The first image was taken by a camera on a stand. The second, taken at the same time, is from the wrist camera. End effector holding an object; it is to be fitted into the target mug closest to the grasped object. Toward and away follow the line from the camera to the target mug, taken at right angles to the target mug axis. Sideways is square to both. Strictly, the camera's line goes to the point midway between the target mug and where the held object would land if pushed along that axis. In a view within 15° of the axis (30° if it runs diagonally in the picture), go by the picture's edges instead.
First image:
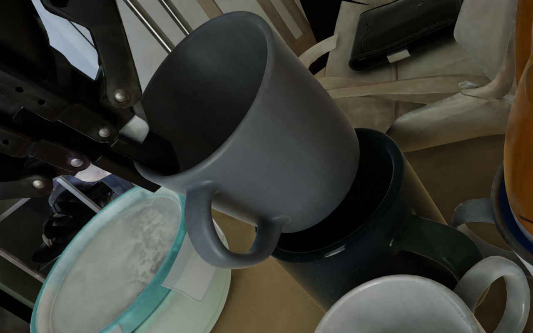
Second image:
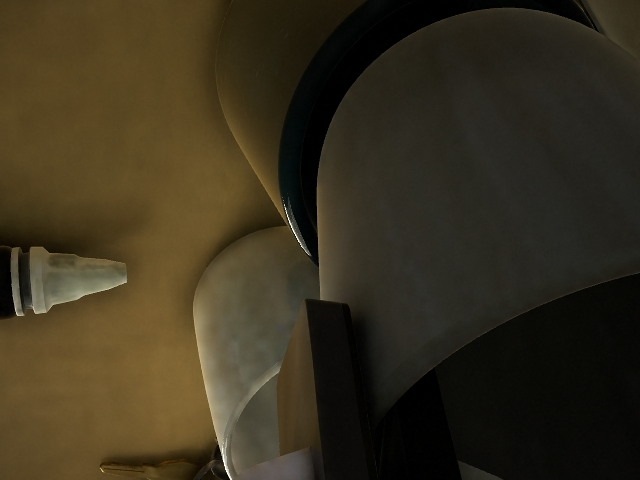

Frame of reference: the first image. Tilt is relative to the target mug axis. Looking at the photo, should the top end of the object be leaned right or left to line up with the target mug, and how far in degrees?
Right, 10°
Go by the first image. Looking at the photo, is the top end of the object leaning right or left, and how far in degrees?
Left, 10°
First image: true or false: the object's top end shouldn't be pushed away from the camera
false
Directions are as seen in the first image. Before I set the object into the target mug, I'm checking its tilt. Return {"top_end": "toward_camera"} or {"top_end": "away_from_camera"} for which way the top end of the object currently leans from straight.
{"top_end": "toward_camera"}
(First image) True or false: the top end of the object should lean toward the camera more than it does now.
False
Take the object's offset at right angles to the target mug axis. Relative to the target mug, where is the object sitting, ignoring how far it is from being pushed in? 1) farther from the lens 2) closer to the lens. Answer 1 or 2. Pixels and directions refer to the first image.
1
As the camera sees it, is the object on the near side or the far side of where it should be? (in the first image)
the far side
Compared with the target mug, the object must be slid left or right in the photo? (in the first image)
Right
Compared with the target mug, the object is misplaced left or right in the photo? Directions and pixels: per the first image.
Left
